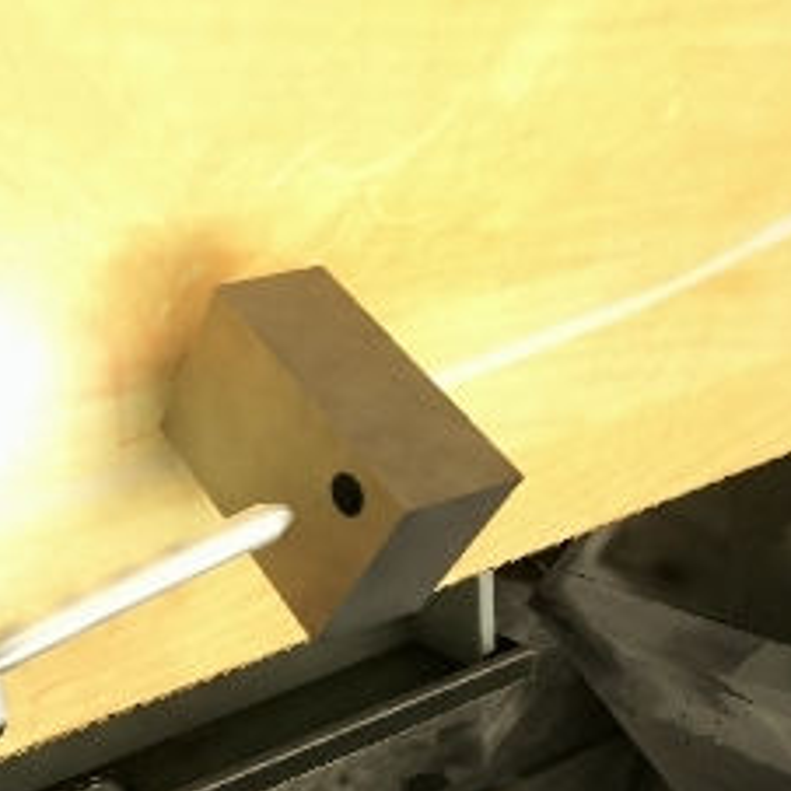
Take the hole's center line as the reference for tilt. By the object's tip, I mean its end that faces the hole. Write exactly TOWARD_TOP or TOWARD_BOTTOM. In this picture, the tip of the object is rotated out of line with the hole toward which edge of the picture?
TOWARD_TOP
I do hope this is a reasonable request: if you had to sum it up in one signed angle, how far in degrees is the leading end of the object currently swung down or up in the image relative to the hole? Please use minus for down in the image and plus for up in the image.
+7.6°
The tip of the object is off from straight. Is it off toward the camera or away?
toward
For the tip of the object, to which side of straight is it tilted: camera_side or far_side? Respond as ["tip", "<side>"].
["tip", "camera_side"]
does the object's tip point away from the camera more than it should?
no
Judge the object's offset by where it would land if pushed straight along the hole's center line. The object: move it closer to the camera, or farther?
Farther
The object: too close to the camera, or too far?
Too close
